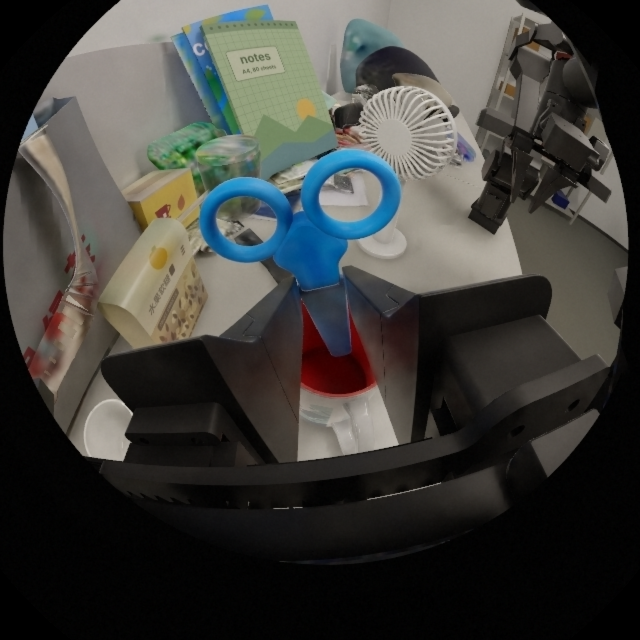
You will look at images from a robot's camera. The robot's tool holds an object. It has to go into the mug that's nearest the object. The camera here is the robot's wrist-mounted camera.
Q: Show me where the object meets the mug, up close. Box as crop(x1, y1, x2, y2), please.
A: crop(210, 260, 440, 490)
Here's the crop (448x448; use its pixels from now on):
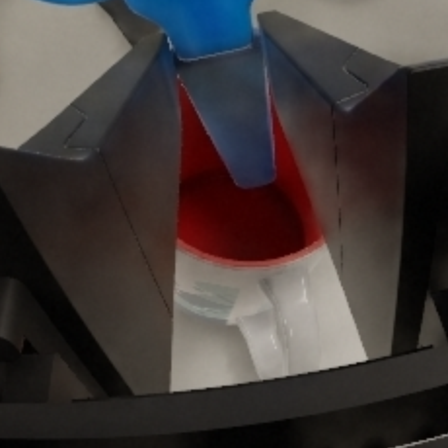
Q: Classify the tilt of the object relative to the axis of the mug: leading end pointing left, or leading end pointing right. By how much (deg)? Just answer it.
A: right, 13°
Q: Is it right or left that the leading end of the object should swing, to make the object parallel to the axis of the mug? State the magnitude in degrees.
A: left, 13°
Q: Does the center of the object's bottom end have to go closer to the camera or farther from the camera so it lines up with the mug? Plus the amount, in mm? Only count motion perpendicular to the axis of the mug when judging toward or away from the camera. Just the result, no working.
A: farther, 10 mm
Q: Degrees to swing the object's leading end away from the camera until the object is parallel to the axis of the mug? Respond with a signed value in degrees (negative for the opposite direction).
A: -6
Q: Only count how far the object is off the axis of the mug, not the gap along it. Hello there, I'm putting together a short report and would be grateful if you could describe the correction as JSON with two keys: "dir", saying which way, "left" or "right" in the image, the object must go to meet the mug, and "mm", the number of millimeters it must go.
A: {"dir": "left", "mm": 5}
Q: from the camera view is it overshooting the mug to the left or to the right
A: to the right
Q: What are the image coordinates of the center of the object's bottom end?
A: (256, 179)
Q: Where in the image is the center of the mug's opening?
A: (247, 150)
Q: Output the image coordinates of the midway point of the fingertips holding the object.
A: (208, 48)
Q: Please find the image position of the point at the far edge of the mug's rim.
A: (268, 63)
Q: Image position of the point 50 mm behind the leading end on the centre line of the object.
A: (232, 98)
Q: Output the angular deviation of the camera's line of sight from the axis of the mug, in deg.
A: 30°
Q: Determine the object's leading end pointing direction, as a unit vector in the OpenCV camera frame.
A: [0.19, 0.50, 0.85]
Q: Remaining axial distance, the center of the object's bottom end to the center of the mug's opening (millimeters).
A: 1 mm
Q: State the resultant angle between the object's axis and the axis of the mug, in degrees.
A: 14°
